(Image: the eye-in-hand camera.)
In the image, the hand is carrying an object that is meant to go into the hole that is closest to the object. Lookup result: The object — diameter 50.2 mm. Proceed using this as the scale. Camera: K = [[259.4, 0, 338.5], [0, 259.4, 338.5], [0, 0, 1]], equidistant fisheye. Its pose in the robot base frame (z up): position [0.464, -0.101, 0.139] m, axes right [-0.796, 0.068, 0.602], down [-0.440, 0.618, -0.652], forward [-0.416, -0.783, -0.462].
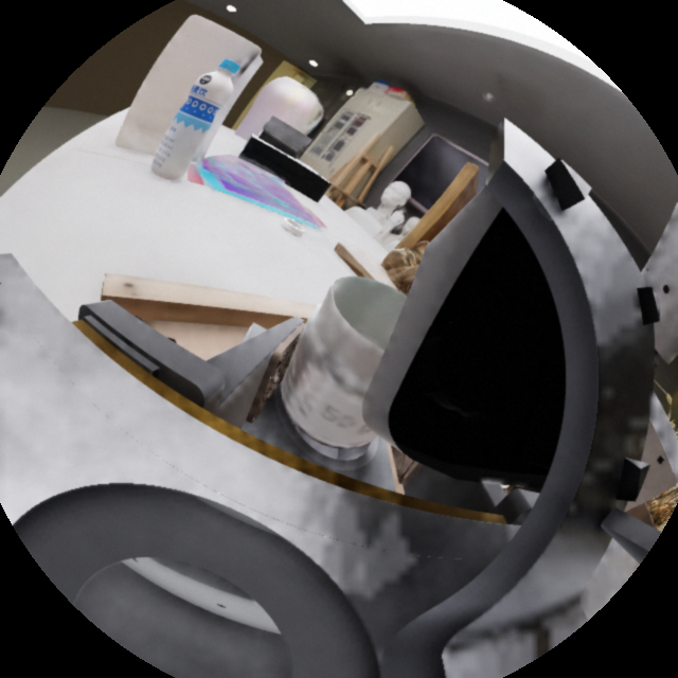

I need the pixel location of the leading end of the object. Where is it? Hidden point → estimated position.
[335, 399]
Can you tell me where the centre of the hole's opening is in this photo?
[332, 410]
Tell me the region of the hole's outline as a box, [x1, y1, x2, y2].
[284, 368, 371, 460]
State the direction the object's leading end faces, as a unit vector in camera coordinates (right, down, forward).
[-0.39, 0.70, 0.59]
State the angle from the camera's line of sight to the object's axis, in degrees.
42°
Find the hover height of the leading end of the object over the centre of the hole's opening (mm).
10 mm
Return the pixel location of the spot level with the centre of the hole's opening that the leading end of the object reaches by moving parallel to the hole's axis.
[322, 410]
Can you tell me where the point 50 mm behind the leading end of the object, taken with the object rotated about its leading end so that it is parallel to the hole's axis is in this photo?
[416, 324]
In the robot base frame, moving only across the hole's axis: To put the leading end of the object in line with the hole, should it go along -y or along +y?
-y
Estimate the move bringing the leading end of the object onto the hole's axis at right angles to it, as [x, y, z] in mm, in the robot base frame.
[-5.8, -2.1, 0.0]
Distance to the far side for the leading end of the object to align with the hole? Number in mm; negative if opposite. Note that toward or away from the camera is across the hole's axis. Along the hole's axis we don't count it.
5
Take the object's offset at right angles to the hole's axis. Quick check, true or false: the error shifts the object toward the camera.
True
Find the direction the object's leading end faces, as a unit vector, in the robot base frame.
[-0.24, -0.06, -0.97]
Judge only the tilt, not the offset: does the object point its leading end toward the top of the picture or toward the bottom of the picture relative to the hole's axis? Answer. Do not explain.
Down
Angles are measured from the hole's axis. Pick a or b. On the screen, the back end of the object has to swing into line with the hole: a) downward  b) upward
a
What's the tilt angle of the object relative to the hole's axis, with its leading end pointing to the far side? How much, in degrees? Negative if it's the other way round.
12
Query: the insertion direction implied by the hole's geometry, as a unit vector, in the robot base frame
[0.00, 0.00, -1.00]
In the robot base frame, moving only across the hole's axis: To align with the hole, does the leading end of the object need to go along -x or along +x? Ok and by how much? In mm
-x, 6 mm
